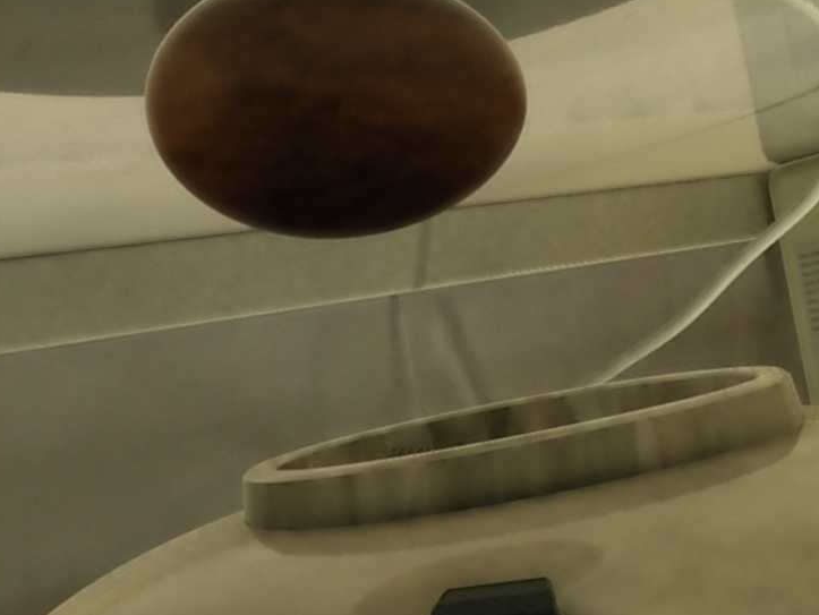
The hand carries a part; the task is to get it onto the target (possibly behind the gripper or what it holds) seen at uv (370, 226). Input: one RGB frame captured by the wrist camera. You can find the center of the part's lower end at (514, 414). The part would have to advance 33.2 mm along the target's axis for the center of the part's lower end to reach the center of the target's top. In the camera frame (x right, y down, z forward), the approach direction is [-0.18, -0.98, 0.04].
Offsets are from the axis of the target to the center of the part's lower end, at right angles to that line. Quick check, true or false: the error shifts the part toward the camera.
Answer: False
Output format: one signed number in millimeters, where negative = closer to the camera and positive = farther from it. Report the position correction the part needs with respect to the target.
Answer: -5.5
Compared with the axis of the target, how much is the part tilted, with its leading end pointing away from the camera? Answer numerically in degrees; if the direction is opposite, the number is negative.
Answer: 0
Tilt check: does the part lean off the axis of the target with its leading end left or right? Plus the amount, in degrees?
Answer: left, 1°
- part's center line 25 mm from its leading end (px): (545, 569)
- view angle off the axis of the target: 84°
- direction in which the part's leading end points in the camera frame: [-0.19, -0.98, 0.04]
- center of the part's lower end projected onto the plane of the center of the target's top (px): (477, 210)
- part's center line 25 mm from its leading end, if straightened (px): (543, 569)
